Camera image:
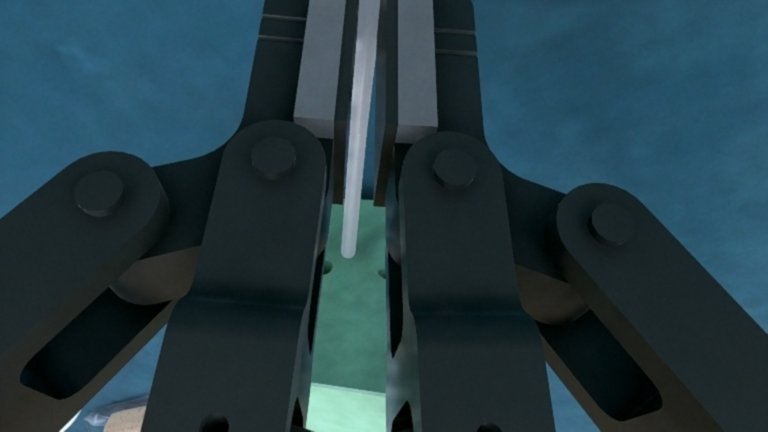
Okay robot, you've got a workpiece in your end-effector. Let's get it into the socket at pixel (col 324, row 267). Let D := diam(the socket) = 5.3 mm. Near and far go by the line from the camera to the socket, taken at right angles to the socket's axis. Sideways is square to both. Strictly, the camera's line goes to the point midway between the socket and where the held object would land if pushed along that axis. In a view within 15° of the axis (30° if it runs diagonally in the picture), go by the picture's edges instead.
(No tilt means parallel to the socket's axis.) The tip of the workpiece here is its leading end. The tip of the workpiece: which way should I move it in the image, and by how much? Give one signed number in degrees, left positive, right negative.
-11.3°

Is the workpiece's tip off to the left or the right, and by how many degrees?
The left, 11.3°

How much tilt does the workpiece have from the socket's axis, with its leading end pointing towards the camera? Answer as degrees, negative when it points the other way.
-13.2
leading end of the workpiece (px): [348, 252]
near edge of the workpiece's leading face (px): [350, 258]
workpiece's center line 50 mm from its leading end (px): [356, 152]
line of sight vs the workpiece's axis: 28.5 degrees
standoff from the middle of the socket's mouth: 4 mm
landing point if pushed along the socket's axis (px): [350, 259]
